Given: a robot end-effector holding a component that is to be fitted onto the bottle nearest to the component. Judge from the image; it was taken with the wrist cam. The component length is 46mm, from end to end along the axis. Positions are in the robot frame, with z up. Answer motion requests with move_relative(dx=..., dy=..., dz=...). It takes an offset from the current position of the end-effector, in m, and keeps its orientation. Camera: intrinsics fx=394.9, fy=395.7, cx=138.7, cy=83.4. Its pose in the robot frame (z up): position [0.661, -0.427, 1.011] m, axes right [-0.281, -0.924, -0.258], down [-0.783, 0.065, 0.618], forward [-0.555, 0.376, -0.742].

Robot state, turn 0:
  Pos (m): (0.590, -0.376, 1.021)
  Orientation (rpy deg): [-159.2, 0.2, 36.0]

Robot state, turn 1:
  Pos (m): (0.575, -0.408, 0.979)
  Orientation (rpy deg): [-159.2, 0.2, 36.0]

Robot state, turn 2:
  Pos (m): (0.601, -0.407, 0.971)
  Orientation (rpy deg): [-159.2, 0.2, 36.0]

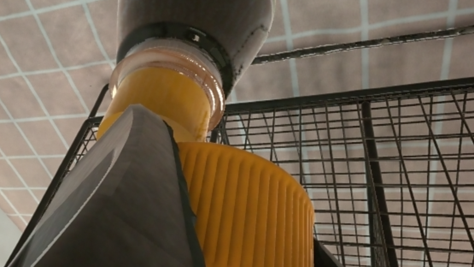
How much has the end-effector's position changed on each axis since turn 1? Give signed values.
(0.026, 0.001, -0.008)

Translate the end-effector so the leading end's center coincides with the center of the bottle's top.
move_relative(dx=-0.008, dy=0.019, dz=-0.019)
